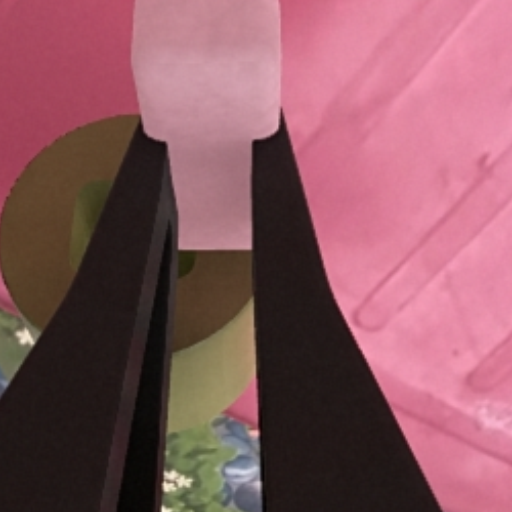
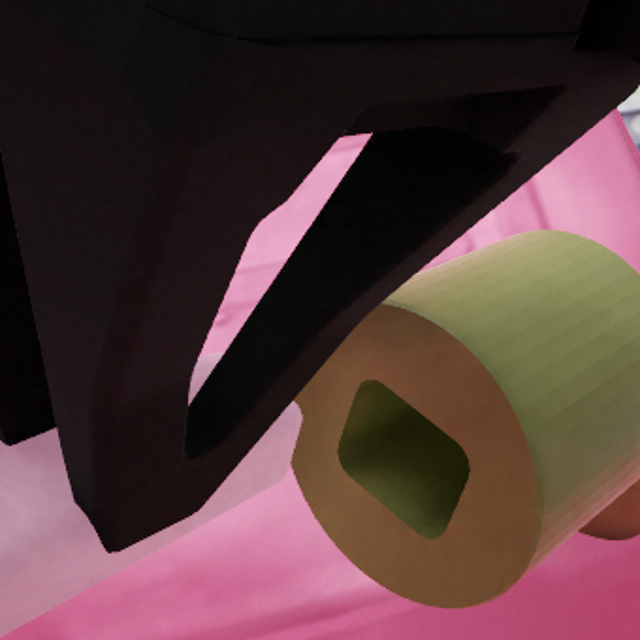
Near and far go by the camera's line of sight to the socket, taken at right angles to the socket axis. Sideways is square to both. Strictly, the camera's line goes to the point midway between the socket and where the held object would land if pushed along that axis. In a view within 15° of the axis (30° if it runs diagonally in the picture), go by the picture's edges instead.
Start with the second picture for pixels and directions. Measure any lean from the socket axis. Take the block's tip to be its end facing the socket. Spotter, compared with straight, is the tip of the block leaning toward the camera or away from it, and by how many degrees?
Away from the camera, 2.0°
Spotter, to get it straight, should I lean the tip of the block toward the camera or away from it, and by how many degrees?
Toward the camera, 2.0°
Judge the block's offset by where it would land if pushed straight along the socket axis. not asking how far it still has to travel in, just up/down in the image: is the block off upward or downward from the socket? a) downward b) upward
b
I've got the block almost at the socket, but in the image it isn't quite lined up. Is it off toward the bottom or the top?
top
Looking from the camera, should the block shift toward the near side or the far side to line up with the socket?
Near side
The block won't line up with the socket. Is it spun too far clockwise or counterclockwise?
It's spun 2.4° too far counterclockwise.
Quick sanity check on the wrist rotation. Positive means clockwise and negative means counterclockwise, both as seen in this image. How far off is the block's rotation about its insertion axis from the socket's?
-2.4°
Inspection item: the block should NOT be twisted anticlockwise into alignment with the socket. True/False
True
